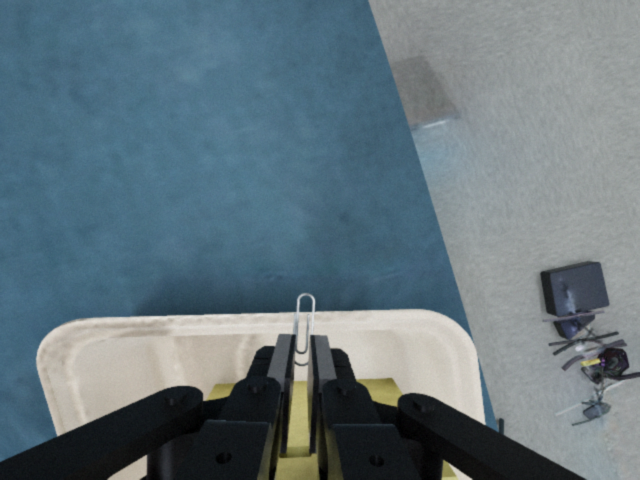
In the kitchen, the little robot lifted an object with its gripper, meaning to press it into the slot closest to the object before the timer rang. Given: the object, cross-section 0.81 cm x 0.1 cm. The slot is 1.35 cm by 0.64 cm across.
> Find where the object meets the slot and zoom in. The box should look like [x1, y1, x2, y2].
[150, 220, 410, 480]
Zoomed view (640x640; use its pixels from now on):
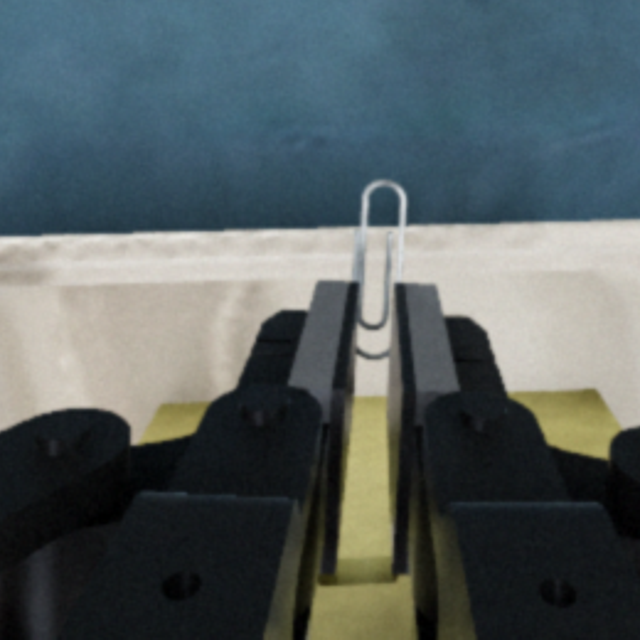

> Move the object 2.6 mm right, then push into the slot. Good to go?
No. That move goes the wrong way. Tilt the object's back end 4° left and 7° away from the camera, pivoting on its leading end. Roll it 6° counterclockwise, as seen from its back end. Shift the object 2.6 mm left. Then slide it straight in.
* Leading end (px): (372, 359)
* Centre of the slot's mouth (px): (357, 571)
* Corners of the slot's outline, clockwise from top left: (317, 559), (398, 556), (400, 582), (314, 586)
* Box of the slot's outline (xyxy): [314, 556, 400, 586]
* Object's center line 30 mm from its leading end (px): (383, 179)
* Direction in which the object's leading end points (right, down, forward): [-0.06, 0.99, 0.13]
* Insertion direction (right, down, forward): [0.01, 1.00, 0.01]
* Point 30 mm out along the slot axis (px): (356, 386)
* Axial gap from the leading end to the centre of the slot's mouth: 34.5 mm
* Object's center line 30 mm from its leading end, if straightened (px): (371, 174)
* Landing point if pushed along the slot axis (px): (373, 572)
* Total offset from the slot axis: 2.6 mm
